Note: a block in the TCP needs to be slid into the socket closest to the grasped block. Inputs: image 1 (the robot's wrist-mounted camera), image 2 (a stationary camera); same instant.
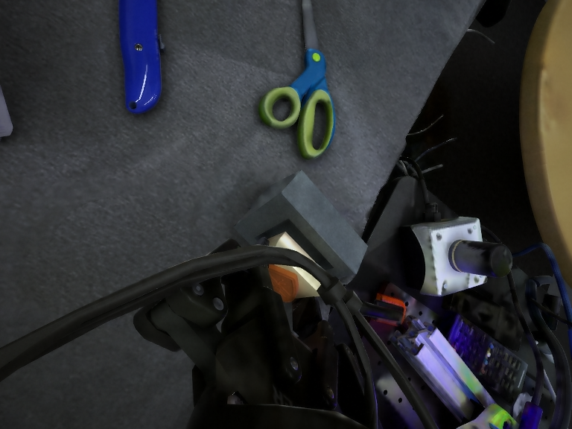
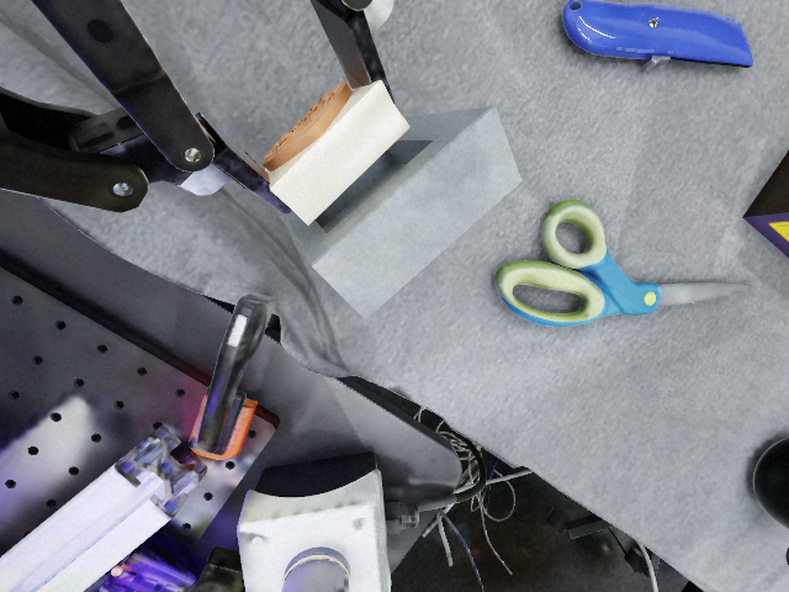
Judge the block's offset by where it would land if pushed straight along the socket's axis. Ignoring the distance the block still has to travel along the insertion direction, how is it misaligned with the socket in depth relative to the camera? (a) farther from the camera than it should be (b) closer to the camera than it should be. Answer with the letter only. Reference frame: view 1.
a
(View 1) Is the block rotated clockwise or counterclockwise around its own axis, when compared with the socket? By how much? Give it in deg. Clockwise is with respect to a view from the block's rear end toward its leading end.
clockwise, 3.2°
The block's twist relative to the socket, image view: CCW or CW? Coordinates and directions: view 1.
CW
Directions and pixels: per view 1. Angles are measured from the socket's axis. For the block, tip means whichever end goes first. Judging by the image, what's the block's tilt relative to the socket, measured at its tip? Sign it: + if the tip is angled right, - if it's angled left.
-4.0°
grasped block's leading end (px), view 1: (287, 261)
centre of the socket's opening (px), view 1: (291, 251)
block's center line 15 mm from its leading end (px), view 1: (279, 275)
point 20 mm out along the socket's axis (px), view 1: (279, 269)
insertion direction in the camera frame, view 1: [0.48, -0.60, 0.64]
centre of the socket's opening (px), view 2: (359, 179)
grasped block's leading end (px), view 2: (342, 168)
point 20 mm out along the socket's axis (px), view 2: (329, 136)
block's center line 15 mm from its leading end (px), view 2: (317, 137)
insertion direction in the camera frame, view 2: [0.53, 0.62, 0.57]
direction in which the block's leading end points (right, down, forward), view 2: [0.58, 0.57, 0.59]
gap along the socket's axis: 7 mm
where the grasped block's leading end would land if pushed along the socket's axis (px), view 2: (352, 182)
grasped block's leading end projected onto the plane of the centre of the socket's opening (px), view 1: (291, 254)
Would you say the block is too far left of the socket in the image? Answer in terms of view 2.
Yes
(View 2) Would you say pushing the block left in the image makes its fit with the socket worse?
Yes
